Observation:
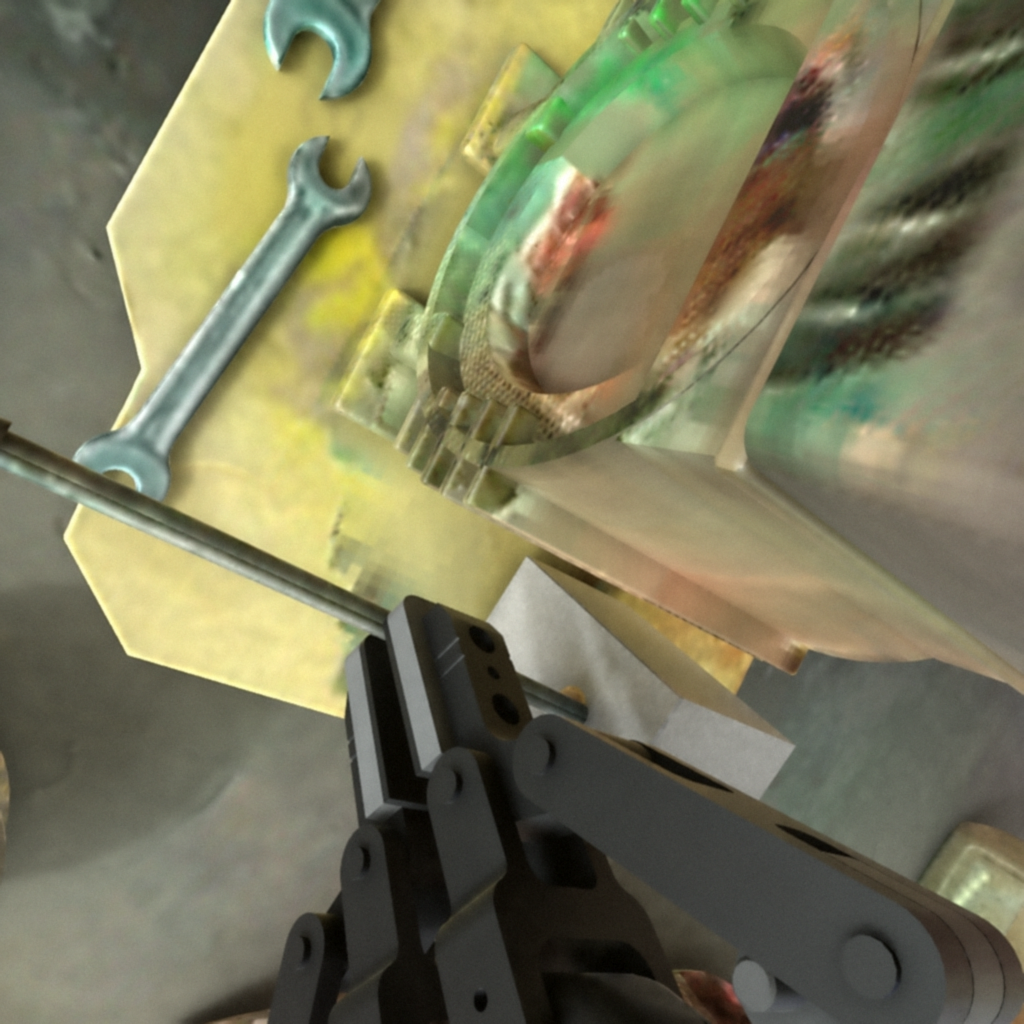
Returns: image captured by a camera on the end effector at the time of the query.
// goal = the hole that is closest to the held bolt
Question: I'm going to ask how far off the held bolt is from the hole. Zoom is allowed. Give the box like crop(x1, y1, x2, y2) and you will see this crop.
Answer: crop(510, 640, 650, 780)
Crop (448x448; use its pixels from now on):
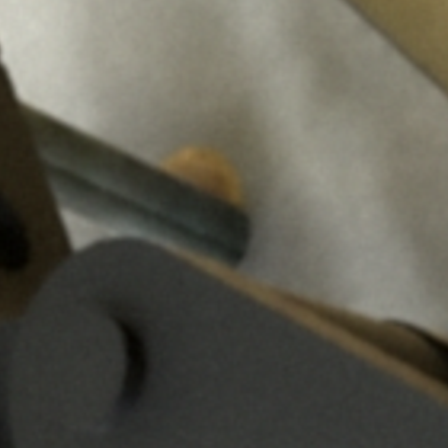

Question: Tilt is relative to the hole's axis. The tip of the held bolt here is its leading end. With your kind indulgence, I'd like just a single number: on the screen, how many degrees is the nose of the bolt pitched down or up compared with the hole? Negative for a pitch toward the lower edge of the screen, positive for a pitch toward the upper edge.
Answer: -3.6°

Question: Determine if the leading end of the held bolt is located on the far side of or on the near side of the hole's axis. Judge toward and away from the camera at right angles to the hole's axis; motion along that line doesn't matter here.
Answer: near side

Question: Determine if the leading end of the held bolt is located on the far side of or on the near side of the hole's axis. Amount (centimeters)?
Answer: near side, 0.5 cm

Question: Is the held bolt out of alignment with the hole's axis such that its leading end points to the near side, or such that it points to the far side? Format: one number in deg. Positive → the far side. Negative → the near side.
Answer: -0.3

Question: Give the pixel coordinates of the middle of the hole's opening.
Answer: [184, 226]

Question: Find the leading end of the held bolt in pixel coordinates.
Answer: [223, 240]

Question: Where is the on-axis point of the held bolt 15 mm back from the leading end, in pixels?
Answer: [84, 176]

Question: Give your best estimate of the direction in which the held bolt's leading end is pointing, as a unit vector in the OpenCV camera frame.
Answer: [0.72, 0.45, 0.53]

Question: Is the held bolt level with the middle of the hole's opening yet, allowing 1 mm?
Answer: yes

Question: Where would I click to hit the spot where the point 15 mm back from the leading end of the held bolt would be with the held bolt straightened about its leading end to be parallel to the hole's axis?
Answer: [80, 189]

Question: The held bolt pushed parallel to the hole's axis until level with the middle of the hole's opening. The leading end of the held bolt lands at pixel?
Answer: [225, 241]

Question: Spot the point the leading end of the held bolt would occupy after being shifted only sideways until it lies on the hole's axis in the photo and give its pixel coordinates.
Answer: [182, 225]
